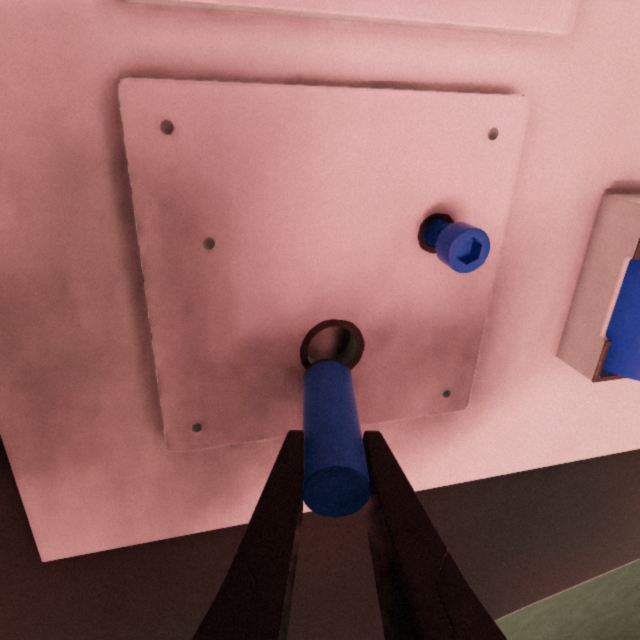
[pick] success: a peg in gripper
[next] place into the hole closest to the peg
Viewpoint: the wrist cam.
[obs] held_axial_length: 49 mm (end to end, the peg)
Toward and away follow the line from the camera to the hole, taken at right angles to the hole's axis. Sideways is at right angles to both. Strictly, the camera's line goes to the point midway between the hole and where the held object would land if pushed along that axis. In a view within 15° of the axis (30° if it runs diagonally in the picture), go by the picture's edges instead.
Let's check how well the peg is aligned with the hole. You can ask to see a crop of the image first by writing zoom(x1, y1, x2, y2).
zoom(200, 280, 470, 550)
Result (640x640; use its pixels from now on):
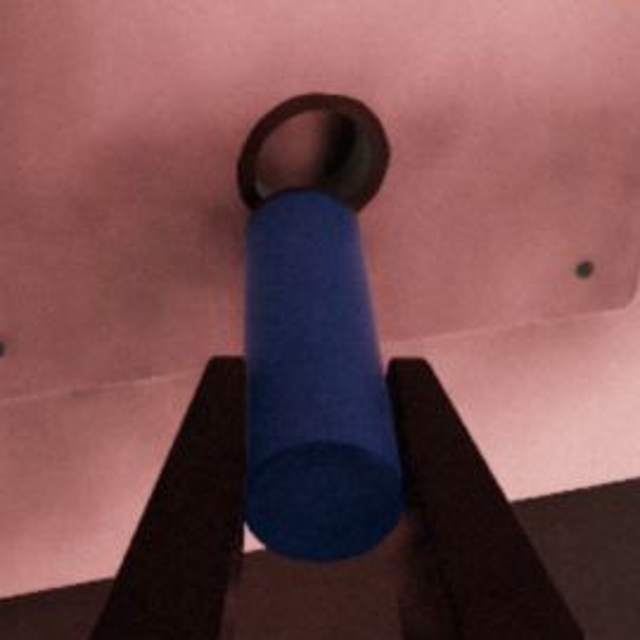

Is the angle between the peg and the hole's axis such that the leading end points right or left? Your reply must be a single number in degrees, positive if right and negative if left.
12

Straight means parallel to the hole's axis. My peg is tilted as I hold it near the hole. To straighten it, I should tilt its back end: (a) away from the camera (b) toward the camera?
a

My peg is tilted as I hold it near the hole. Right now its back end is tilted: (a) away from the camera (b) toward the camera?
b

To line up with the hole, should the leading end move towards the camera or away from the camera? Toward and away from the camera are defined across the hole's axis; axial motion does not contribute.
towards

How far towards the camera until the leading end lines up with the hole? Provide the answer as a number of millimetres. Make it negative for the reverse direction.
7

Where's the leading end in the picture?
[302, 233]

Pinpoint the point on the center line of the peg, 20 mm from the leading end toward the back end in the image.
[309, 322]

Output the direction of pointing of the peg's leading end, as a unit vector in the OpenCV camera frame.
[-0.02, -0.42, 0.91]

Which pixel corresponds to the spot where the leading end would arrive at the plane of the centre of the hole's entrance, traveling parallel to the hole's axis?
[296, 222]

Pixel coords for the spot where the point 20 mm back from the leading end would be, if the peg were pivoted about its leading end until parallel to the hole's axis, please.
[347, 320]

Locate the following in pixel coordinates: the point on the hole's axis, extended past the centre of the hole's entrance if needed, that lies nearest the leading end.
[321, 176]
